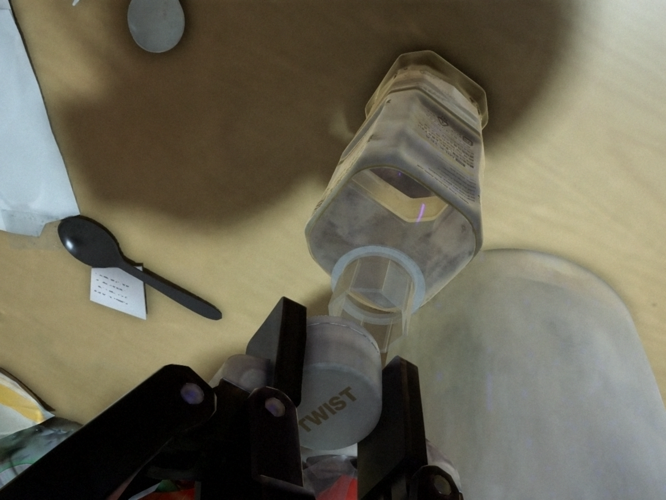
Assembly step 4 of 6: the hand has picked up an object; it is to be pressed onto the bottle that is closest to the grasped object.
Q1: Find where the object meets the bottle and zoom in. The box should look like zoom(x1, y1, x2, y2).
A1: zoom(250, 260, 460, 470)
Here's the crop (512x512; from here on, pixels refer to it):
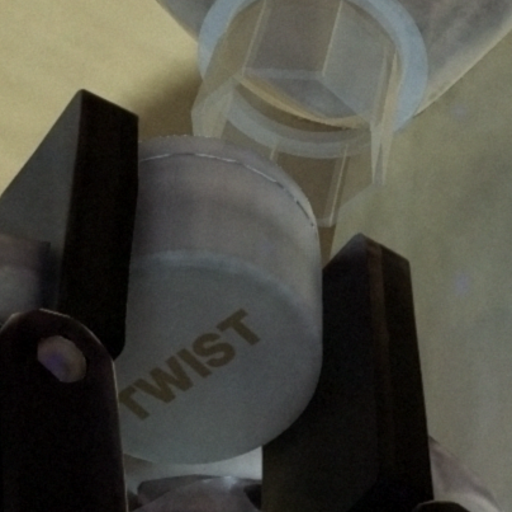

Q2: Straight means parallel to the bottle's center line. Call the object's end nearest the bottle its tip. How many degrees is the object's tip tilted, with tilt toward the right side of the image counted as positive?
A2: -12°

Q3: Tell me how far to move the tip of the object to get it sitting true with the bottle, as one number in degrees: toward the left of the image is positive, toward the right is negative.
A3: -12°

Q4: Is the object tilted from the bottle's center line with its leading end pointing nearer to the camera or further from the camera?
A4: further

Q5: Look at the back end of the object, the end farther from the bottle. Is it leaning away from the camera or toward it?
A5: Toward it

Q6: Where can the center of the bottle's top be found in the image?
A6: [286, 149]

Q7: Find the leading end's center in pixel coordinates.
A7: [184, 247]

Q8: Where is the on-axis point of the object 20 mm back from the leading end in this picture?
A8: [186, 359]

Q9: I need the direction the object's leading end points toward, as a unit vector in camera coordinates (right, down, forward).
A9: [-0.02, -0.46, 0.89]

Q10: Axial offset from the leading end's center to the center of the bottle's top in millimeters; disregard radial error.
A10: 22.6 mm

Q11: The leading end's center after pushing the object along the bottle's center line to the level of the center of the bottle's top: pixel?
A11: [221, 136]

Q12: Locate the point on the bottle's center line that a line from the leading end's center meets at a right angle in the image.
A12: [255, 261]
